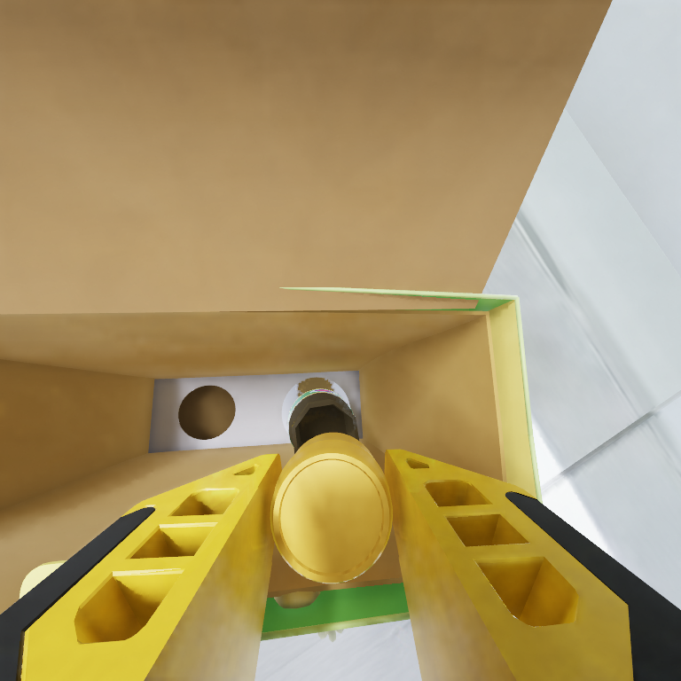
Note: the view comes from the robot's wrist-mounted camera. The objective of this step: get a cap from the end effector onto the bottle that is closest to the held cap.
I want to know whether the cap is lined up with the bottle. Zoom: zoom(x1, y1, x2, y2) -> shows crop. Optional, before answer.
zoom(170, 390, 440, 660)
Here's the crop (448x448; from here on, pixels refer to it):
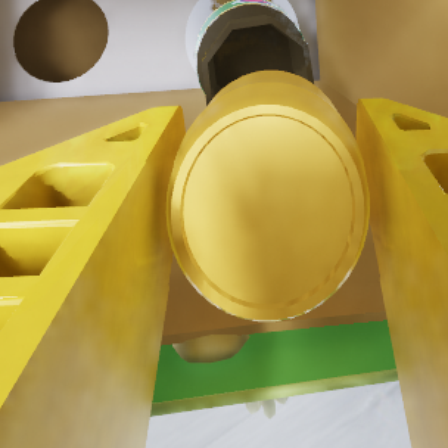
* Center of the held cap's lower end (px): (270, 148)
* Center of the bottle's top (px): (258, 75)
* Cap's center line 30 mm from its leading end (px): (268, 198)
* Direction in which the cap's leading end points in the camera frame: [-0.01, 0.22, 0.98]
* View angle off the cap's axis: 13.8°

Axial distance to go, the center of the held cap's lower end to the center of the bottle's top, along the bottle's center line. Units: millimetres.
Unclear from nearly end-on: roughly 0 to 12 mm. A side view would help.
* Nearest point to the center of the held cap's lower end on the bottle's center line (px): (260, 79)
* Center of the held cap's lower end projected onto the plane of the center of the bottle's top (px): (268, 140)

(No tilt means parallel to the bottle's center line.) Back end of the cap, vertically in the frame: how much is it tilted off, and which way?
2.2°, up

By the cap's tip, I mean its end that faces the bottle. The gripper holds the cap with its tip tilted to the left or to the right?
The tip is tilted to the right.

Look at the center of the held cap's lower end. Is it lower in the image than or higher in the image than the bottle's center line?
Lower
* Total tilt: 5.9°
